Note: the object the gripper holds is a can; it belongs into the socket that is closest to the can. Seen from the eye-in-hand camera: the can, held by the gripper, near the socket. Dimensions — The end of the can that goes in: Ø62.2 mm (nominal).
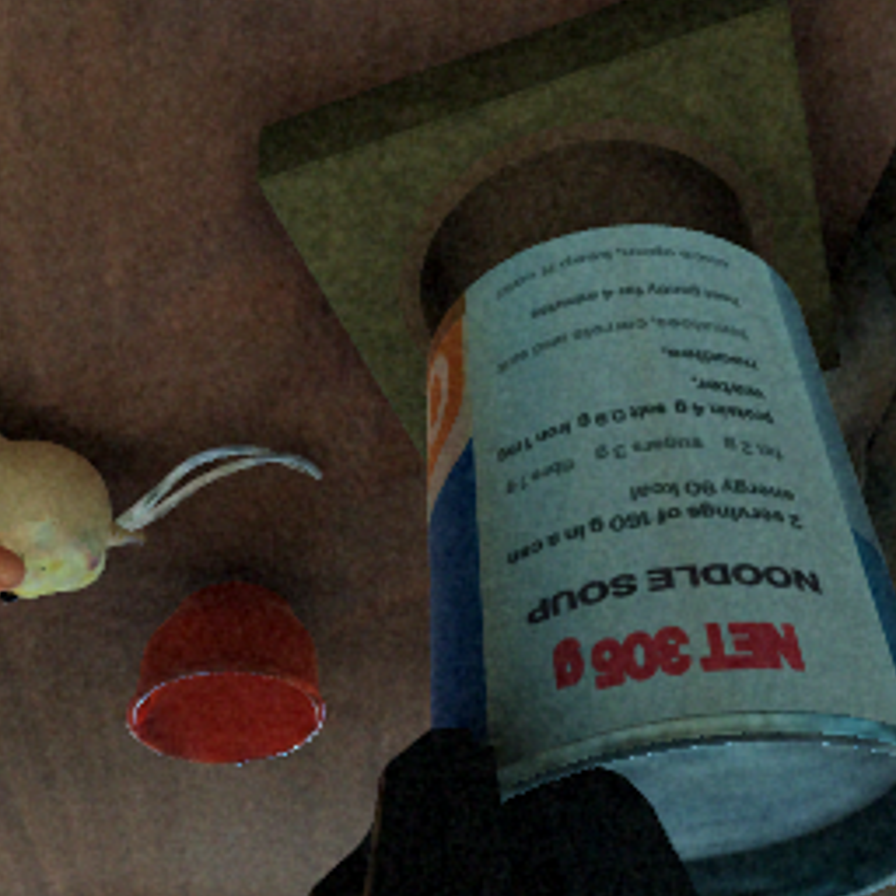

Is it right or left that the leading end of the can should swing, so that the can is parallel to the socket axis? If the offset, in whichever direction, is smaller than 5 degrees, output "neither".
neither

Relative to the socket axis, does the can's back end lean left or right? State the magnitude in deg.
left, 3 degrees

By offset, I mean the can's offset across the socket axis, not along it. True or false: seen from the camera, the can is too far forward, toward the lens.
True

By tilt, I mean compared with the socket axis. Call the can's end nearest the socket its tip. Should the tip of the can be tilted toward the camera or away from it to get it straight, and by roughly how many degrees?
Away from the camera, 2°

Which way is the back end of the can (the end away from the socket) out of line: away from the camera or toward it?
Away from the camera
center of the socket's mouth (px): (588, 285)
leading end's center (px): (615, 370)
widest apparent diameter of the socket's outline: 340 px
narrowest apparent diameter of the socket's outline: 255 px
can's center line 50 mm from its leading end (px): (661, 639)
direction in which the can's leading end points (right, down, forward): [-0.07, -0.74, 0.67]
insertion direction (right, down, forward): [-0.12, -0.71, 0.70]
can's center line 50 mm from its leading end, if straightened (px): (680, 630)
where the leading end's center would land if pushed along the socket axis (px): (588, 261)
